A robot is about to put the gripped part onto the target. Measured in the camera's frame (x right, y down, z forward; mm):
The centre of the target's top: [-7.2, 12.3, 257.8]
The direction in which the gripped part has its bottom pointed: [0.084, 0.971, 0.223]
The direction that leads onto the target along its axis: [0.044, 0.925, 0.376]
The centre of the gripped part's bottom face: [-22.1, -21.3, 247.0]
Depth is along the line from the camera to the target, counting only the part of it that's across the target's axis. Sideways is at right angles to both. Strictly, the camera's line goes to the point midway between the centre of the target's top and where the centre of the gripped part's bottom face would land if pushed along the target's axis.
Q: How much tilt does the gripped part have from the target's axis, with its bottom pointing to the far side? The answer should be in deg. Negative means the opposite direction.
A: -9
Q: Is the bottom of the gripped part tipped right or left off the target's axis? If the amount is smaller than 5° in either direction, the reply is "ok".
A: ok
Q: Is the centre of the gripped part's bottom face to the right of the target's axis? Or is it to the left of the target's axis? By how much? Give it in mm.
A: 13.1 mm left
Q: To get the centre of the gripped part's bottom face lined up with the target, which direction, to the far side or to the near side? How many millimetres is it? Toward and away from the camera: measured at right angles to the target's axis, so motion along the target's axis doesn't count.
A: 3.7 mm to the near side
